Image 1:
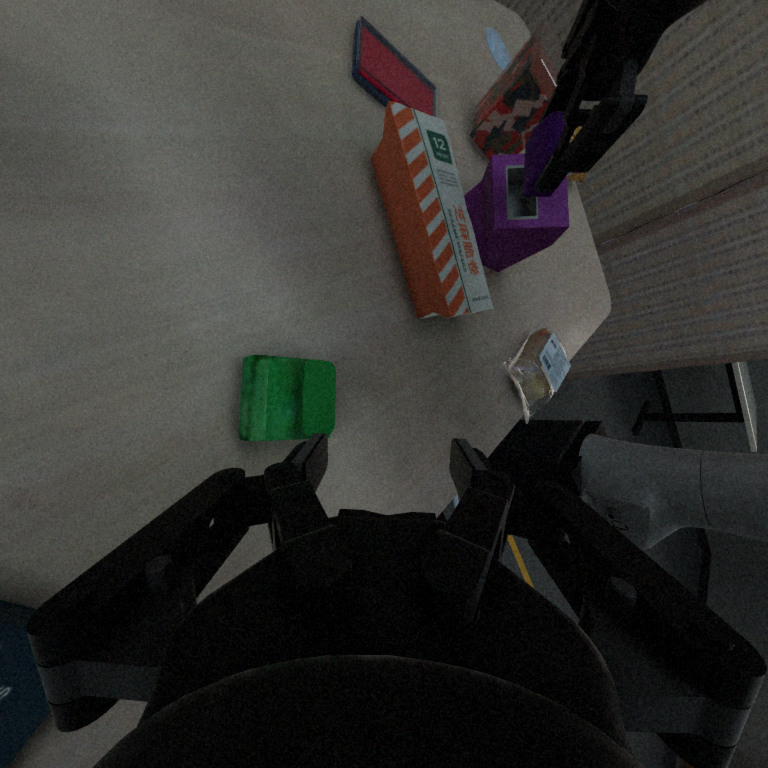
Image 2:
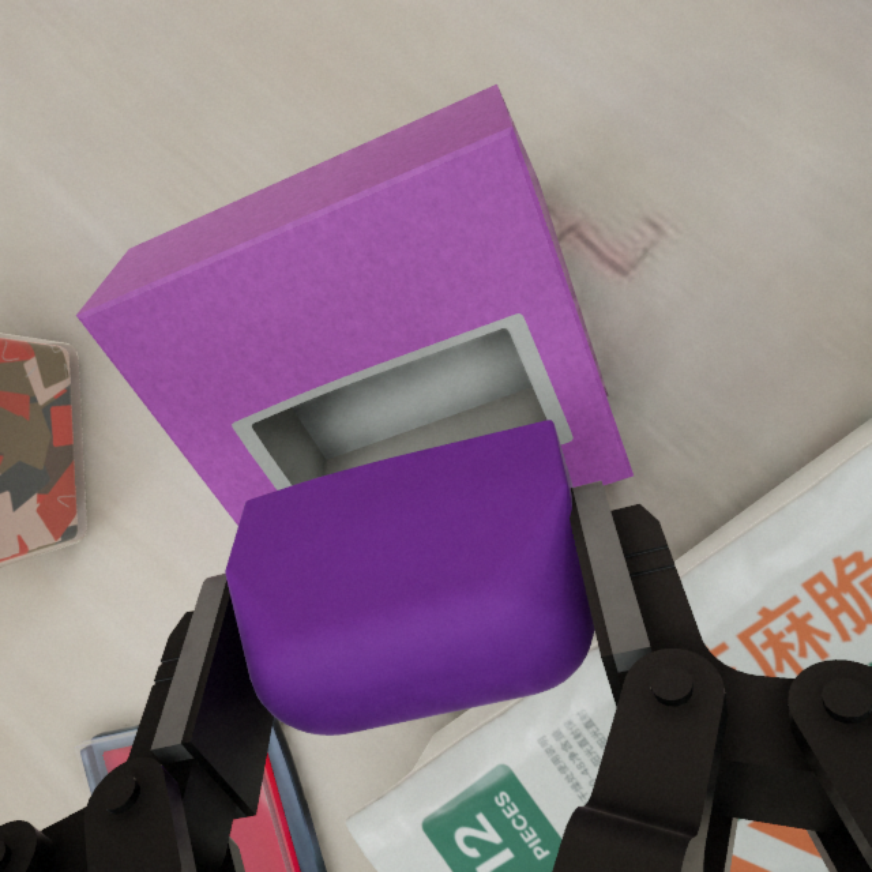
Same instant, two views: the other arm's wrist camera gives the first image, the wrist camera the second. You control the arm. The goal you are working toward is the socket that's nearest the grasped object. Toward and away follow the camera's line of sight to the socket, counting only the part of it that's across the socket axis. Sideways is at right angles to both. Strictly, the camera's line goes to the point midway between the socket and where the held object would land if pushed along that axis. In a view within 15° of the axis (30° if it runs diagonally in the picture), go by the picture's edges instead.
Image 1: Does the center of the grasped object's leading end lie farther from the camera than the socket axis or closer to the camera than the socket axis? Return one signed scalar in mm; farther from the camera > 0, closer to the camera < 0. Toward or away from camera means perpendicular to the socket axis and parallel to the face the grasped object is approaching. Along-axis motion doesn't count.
-3.3
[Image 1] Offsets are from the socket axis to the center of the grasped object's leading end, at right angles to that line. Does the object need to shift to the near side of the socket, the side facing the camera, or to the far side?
far
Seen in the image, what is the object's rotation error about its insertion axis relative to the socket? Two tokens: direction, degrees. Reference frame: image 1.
clockwise 5
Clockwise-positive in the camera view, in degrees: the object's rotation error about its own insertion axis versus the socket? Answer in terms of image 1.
5°
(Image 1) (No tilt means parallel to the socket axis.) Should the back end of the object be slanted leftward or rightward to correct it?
It should be slanted rightward.
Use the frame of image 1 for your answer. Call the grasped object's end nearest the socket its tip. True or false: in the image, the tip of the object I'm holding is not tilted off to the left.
True
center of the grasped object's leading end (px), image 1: (537, 171)
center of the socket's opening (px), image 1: (522, 191)
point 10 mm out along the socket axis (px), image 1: (525, 185)
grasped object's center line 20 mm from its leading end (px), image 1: (547, 154)
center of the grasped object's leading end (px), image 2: (417, 512)
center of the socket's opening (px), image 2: (403, 430)
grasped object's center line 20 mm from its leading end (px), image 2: (417, 588)
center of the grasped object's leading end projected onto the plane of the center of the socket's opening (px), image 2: (418, 418)
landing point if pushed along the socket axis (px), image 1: (523, 195)
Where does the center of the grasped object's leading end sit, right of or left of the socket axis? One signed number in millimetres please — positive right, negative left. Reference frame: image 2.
+3.6
